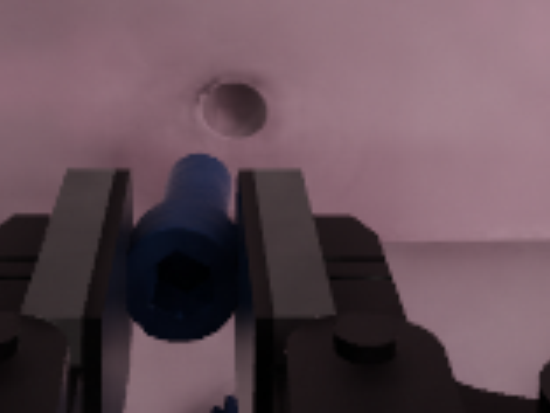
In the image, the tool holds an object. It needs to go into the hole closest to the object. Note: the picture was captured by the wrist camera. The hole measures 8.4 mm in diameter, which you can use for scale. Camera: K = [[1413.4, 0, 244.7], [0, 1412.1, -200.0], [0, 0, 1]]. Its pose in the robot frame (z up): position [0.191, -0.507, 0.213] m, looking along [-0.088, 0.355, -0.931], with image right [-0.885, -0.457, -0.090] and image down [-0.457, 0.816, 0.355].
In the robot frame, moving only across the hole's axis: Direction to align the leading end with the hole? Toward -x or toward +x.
-x

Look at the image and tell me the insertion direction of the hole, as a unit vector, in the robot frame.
[0.00, 0.00, -1.00]

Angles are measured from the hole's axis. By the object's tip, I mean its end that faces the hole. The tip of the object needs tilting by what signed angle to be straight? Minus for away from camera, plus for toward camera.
+14°

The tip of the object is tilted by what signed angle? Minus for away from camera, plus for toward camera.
-14°

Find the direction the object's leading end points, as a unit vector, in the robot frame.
[-0.07, 0.23, -0.97]

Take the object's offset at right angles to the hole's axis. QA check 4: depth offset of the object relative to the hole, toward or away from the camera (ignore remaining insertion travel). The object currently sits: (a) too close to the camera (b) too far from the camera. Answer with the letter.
a

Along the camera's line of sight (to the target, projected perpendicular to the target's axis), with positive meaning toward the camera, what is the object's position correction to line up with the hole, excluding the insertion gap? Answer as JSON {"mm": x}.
{"mm": -1.7}
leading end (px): (200, 183)
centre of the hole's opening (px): (234, 111)
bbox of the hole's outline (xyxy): [203, 84, 265, 138]
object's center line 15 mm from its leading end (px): (189, 236)
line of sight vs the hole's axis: 34 degrees
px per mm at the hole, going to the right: 7.6
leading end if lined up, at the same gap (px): (219, 199)
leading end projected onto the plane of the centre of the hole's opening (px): (217, 96)
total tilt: 14 degrees
